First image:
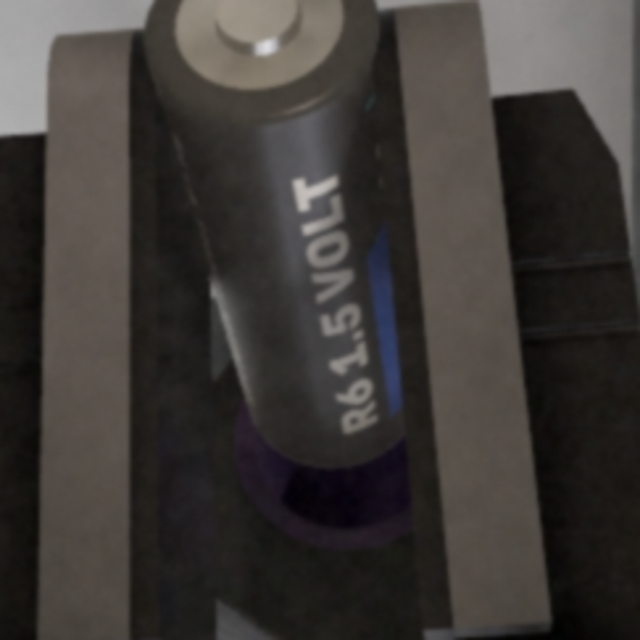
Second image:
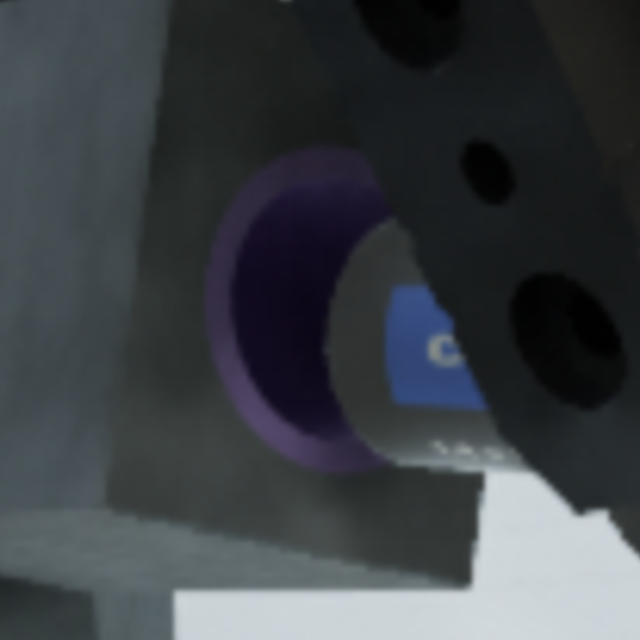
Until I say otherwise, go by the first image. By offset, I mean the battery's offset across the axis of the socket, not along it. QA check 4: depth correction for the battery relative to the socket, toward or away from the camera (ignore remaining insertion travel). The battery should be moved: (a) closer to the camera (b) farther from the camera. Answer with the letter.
a
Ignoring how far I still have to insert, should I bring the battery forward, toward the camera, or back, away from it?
I should bring it forward.
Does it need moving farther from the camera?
No.
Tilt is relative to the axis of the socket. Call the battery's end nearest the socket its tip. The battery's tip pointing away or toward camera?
toward
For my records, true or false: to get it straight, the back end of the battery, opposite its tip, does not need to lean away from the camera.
True
